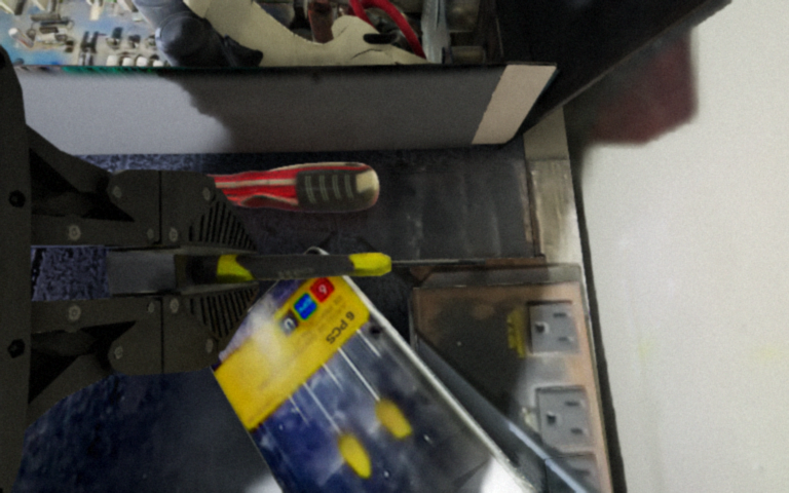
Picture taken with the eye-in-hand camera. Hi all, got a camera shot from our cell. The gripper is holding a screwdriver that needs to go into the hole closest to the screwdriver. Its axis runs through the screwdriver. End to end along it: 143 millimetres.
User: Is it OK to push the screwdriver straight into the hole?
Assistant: Not yet. Shift the screwdriver 2.7 mm nearer to the camera. Then slide it straight in.
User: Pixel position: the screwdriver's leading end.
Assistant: [197, 270]
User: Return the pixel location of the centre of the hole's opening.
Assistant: [193, 269]
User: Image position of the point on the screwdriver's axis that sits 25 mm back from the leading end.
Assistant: [248, 268]
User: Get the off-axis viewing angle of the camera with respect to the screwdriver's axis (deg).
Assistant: 67
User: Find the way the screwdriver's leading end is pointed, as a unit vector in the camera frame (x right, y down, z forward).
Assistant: [-1.00, 0.03, -0.05]
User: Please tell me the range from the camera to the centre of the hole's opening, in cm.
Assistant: 21.8 cm
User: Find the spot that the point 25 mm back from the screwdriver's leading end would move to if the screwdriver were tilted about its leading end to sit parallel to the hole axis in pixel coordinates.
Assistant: [248, 268]
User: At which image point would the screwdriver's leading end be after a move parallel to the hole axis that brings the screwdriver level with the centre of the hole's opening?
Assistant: [195, 270]
